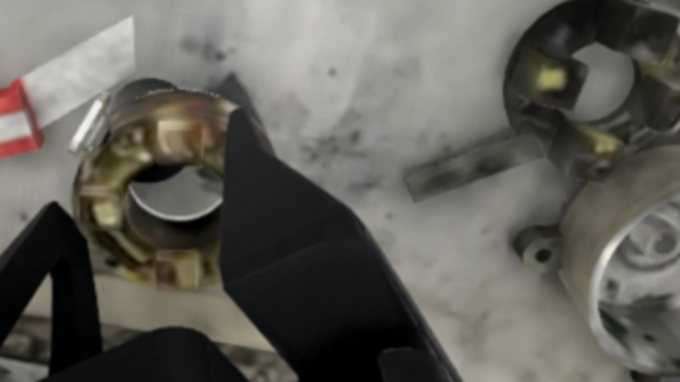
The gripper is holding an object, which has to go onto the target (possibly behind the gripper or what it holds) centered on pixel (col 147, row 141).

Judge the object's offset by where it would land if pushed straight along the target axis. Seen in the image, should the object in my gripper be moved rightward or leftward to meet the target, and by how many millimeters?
Leftward, 9.7 mm
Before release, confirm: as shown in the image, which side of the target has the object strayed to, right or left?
Right
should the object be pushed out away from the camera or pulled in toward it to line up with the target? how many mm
pulled in toward the camera, 6.1 mm
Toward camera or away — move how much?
6.1 mm toward the camera.
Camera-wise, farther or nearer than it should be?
Farther
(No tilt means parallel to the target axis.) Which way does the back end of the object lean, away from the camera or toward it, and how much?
Away from the camera, 6 degrees.
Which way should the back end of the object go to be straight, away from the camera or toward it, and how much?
Toward the camera, 6 degrees.
